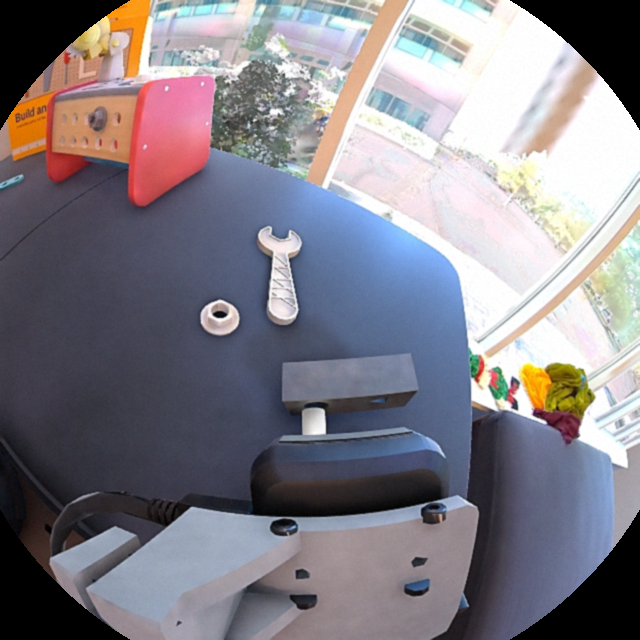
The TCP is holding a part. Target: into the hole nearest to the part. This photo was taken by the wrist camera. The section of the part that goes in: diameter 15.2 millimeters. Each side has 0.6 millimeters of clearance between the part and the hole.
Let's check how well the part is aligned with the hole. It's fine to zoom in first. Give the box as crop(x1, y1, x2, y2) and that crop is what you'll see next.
crop(250, 350, 350, 450)
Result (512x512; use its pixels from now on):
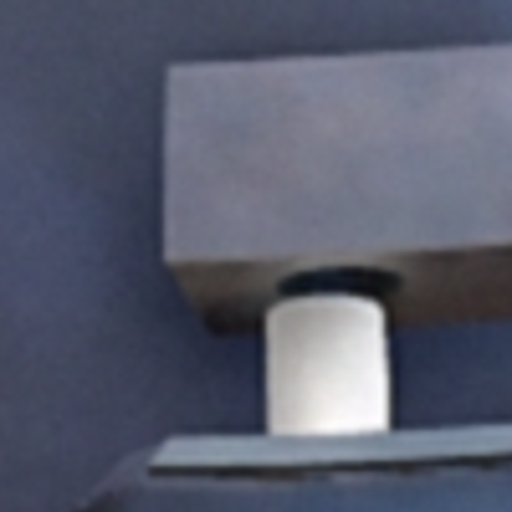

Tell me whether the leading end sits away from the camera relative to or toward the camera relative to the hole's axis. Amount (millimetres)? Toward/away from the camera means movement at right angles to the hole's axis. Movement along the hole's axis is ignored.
Can't tell exactly from this view: somewhere between 1 mm away and 11 mm away. A closer look or another angle would help.
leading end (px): [324, 309]
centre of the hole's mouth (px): [340, 285]
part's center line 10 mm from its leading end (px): [327, 382]
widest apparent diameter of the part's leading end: 116 px
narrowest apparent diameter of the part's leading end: 30 px
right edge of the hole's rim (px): [406, 282]
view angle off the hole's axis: 74°
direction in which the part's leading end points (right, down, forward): [-0.04, -0.82, 0.58]
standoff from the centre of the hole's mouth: 2 mm
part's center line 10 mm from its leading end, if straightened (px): [327, 382]
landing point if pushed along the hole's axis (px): [324, 296]
